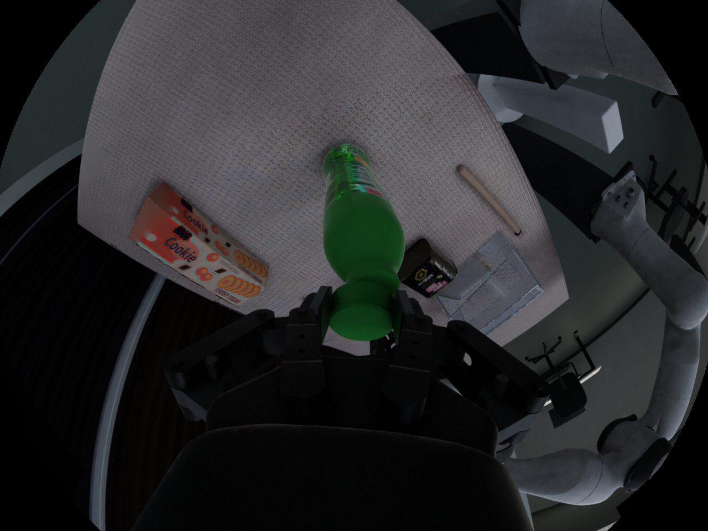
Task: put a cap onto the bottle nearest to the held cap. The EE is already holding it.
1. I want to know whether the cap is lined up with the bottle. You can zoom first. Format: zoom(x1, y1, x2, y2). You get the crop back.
zoom(290, 250, 420, 380)
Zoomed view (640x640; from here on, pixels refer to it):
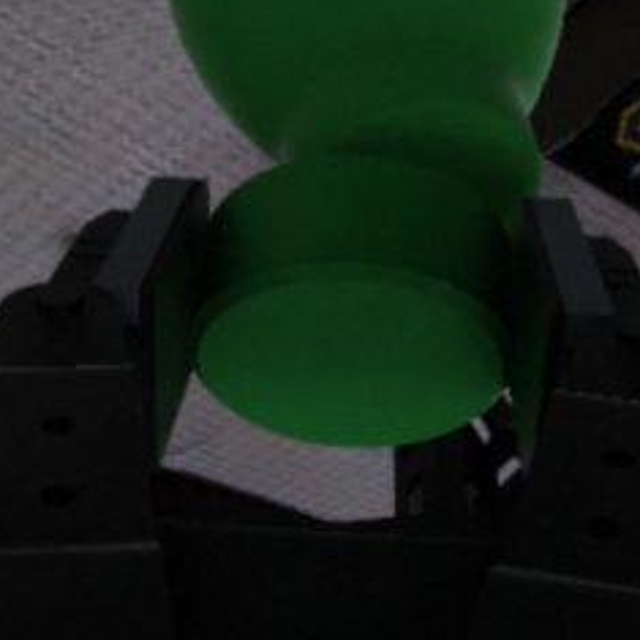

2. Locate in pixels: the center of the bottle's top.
[419, 204]

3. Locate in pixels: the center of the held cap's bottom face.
[357, 259]

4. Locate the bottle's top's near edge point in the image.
[405, 115]

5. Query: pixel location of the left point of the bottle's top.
[295, 227]

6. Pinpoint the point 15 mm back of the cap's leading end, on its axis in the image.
[350, 355]

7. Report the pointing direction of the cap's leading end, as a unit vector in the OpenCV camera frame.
[0.08, -0.69, 0.72]

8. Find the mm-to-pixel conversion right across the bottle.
7.6

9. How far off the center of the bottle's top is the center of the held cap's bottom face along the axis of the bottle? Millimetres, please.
5.6 mm

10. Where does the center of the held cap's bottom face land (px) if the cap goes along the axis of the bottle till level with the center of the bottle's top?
[352, 227]

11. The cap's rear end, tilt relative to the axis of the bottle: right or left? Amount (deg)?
Left, 10°

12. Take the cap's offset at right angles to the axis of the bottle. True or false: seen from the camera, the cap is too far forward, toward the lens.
False

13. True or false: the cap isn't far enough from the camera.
False

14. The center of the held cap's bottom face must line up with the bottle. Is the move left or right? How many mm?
Right, 9.3 mm

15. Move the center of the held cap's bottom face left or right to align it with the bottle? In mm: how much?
Right, 9.3 mm

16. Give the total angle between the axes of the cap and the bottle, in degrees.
10°
